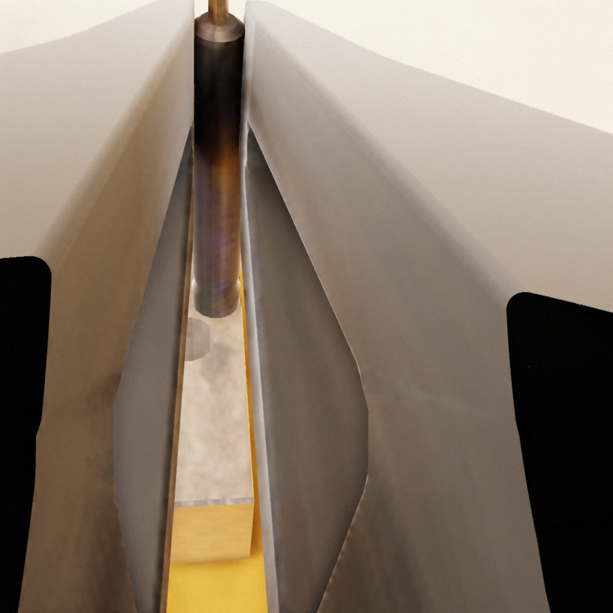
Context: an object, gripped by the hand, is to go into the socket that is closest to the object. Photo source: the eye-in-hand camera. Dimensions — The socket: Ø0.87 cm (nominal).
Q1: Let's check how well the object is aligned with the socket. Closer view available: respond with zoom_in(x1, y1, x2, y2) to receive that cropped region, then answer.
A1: zoom_in(90, 130, 370, 410)
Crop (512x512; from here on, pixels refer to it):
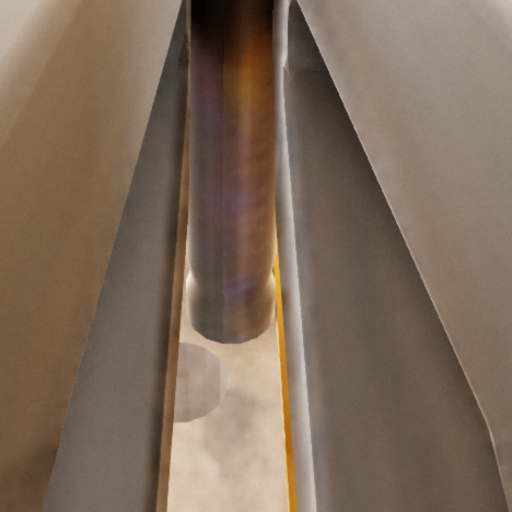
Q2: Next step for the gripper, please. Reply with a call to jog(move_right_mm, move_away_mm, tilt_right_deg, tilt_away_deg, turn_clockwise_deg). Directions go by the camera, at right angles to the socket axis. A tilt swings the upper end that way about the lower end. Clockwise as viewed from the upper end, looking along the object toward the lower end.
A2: jog(-4.7, -2.8, 0, 3, 0)
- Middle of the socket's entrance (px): (176, 381)
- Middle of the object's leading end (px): (230, 314)
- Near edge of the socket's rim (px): (176, 423)
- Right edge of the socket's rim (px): (229, 380)
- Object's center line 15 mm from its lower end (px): (231, 190)
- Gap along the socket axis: 0.53 cm
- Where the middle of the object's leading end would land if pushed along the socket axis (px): (230, 355)
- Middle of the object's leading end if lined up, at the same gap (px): (174, 341)
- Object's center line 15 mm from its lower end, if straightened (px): (230, 182)
